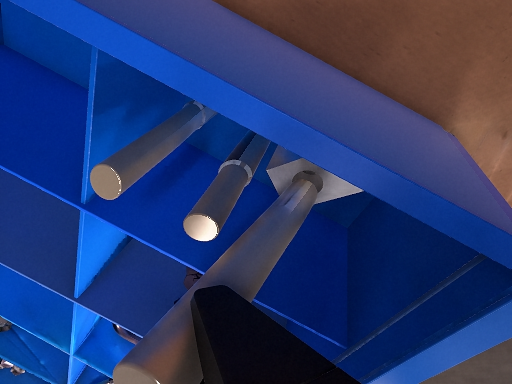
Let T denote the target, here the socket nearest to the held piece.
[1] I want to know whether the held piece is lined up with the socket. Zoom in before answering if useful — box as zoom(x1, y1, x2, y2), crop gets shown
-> zoom(210, 150, 350, 290)
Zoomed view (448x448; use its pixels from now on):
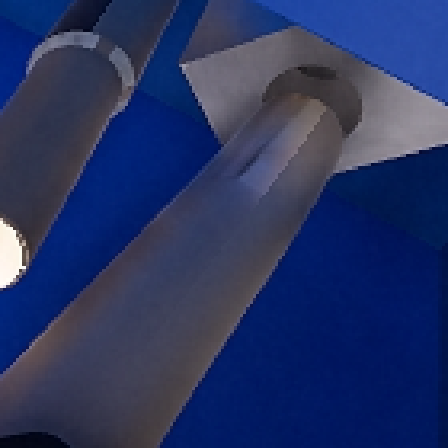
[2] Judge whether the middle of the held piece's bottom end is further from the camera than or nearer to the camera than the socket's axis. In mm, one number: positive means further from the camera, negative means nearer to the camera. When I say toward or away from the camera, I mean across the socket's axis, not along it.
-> -0.1
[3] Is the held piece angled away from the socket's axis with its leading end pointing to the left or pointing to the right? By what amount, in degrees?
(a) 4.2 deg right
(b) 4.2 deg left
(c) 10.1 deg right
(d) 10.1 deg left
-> c
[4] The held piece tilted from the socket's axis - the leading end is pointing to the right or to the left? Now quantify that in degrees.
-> 10.1 deg right
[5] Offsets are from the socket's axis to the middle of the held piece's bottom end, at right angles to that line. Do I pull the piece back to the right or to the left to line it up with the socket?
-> right
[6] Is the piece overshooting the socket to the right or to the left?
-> left
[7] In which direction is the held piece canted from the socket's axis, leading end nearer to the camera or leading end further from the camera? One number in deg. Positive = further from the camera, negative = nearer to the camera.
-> 9.4
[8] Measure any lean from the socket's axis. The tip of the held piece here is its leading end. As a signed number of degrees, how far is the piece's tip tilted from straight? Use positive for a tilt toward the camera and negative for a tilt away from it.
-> -9.4°
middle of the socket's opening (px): (311, 106)
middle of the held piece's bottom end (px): (299, 133)
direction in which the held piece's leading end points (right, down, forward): [0.40, -0.33, 0.86]
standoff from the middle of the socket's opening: 11.5 mm
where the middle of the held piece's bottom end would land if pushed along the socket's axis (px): (305, 105)
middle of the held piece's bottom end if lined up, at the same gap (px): (305, 135)
